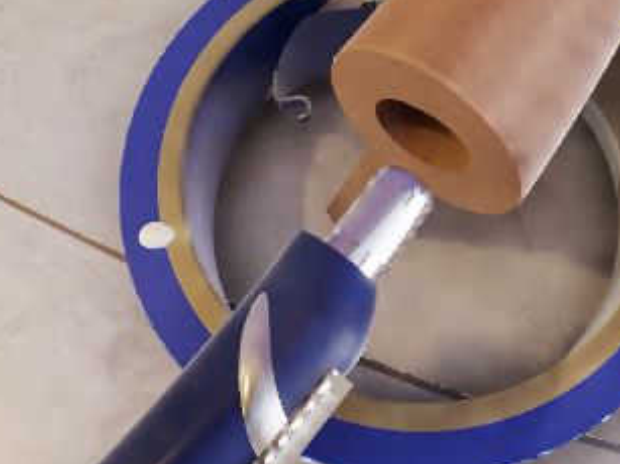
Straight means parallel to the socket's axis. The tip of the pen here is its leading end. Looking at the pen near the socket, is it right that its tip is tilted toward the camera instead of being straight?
Yes

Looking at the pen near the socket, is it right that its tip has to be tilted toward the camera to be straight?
No

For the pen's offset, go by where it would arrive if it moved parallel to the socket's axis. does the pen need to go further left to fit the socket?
yes

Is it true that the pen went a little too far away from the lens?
No

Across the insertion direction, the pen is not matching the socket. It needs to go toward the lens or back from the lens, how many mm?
Back from the lens, 10 mm.

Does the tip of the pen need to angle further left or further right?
Further right
